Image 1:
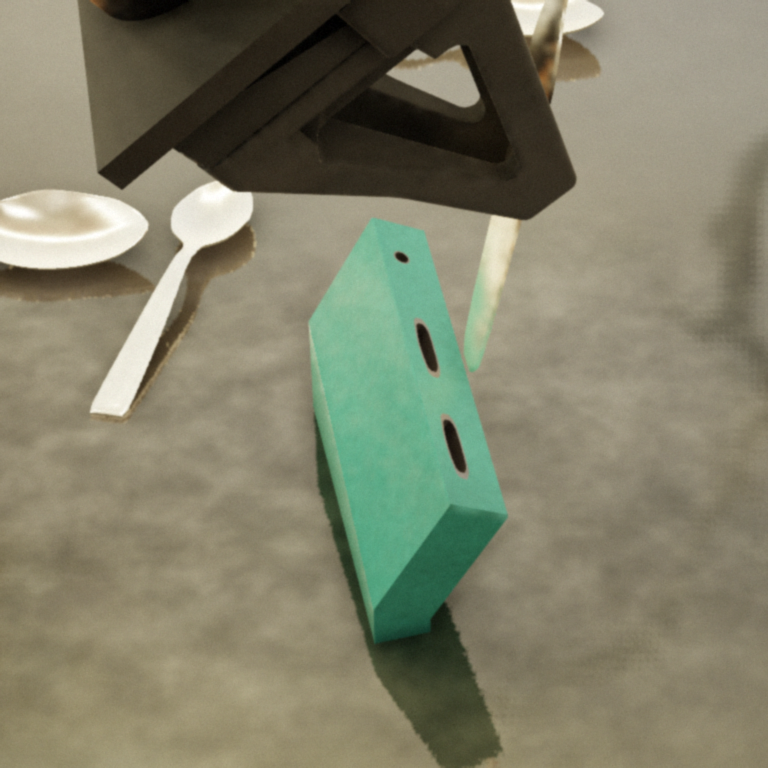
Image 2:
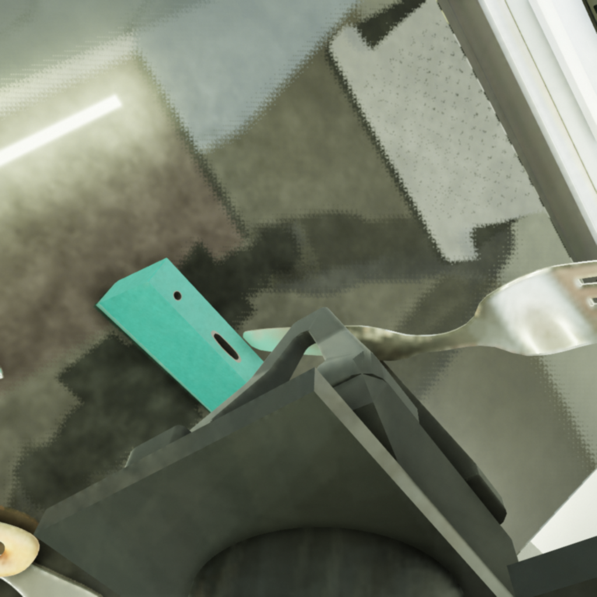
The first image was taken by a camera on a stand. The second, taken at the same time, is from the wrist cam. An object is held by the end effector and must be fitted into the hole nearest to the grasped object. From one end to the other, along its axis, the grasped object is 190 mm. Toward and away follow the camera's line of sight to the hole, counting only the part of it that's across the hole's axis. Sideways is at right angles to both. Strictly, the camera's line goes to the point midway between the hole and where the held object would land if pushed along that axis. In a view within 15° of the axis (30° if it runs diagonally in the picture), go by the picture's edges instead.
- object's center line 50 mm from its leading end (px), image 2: x=316, y=339
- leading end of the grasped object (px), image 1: x=468, y=363
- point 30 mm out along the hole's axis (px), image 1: x=487, y=255
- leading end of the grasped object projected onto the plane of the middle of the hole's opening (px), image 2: x=243, y=342
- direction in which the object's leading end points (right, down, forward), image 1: [-0.18, 0.73, 0.66]
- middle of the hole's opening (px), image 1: x=426, y=347
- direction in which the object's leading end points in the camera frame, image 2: [-0.58, 0.07, 0.81]
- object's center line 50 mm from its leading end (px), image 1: x=515, y=191
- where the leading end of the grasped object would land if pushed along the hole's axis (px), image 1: x=462, y=372

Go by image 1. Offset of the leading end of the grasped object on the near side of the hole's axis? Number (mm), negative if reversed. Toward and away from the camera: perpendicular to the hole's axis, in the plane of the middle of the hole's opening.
0.4

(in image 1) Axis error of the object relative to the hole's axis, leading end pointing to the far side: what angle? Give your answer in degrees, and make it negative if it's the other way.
6.7
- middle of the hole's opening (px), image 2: x=226, y=346
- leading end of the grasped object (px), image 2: x=247, y=341

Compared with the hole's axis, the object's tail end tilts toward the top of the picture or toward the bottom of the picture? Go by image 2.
down

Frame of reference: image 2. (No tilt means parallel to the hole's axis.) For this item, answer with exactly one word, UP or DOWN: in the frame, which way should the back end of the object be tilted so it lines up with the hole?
UP
